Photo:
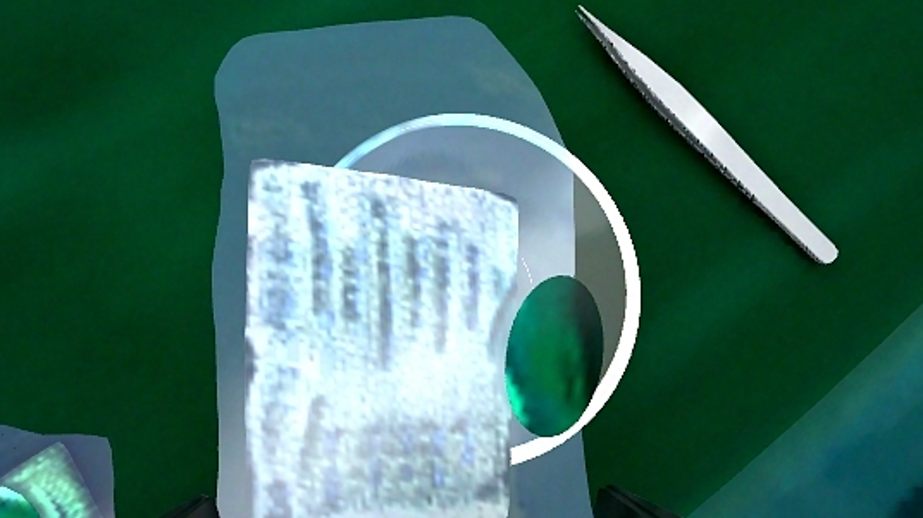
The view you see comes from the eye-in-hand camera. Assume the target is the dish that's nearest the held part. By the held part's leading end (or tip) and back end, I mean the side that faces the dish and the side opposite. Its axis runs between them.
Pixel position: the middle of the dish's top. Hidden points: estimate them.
(463, 276)
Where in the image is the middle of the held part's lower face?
(403, 285)
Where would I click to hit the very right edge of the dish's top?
(642, 276)
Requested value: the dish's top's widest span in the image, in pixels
363
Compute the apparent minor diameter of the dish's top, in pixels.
351
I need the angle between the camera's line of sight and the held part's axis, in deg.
5
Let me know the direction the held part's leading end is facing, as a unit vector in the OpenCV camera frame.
[-0.02, 0.23, 0.97]
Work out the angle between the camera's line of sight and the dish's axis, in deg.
9
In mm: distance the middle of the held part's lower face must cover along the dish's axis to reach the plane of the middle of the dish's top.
Hard to tell when looking along the axis: probably 0 to 4 mm. A side view would help.
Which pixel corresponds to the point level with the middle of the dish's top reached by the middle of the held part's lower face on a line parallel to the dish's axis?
(403, 286)
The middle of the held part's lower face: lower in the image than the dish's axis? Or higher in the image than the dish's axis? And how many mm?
2.1 mm lower
